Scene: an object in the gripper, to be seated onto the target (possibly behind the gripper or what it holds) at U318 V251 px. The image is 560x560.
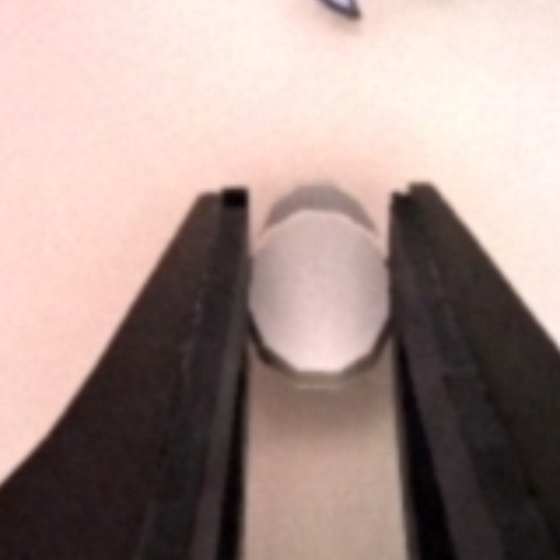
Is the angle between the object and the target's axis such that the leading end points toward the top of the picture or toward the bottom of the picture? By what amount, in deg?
Down, 22 deg
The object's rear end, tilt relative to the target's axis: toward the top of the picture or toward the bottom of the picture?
Up
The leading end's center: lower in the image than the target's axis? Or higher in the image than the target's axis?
Lower
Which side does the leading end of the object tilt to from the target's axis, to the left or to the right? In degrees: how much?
0 deg
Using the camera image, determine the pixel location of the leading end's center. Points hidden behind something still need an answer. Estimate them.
[318, 302]
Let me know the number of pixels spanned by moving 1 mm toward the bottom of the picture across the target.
9.6
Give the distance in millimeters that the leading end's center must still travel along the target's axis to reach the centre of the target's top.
Unclear from nearly end-on: about 2 to 14 mm. A side view would help.
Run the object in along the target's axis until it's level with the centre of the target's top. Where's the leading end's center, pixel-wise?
[316, 291]
